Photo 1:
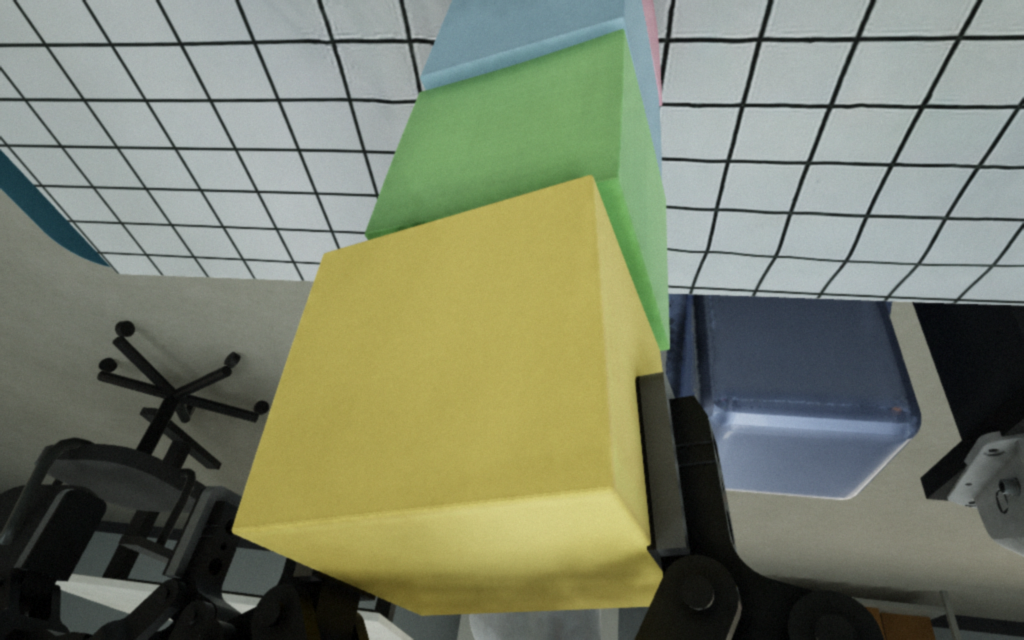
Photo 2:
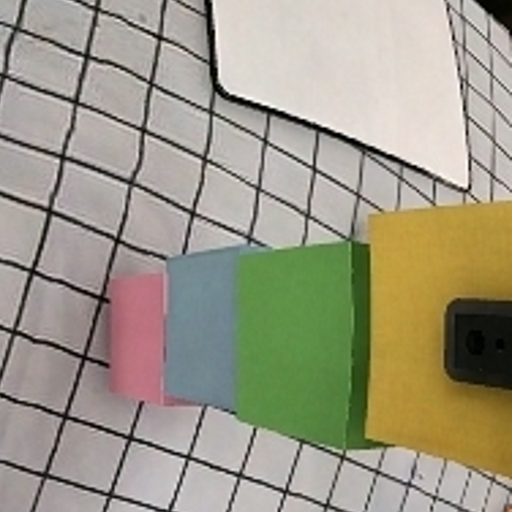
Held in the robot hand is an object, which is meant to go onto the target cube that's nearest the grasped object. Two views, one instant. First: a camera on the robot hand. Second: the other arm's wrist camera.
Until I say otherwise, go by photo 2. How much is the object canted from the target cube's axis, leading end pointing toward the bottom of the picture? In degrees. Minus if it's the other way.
-1.1

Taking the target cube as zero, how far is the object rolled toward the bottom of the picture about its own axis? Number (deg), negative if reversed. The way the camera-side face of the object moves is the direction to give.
0.9

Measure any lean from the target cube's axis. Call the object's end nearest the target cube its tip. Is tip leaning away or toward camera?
toward

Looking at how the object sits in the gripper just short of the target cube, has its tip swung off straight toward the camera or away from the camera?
Its tip has swung 4.9° toward the camera.

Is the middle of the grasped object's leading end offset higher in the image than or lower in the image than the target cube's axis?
Higher

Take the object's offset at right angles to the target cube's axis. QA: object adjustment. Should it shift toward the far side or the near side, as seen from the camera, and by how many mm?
Far side, 2.6 mm

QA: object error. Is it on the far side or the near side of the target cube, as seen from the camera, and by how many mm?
Near side, 2.6 mm
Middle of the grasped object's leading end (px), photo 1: (505, 305)
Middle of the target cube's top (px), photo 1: (526, 298)
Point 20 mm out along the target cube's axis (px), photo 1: (517, 354)
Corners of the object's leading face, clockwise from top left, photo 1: (322, 251), (593, 171), (660, 349), (450, 388)
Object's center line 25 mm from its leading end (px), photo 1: (500, 381)
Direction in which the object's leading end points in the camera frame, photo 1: [0.04, -0.79, 0.61]
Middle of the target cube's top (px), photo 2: (413, 349)
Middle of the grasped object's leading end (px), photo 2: (425, 329)
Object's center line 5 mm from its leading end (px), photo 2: (436, 330)
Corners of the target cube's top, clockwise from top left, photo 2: (349, 238), (464, 259), (457, 443), (344, 452)
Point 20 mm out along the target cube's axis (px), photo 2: (454, 353)
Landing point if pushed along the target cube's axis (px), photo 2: (410, 328)
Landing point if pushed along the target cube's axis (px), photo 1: (509, 284)

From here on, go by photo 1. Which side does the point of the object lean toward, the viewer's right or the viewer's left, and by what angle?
The viewer's left, 4.8°

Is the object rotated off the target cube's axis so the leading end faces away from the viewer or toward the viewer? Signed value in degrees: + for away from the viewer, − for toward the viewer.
1.2
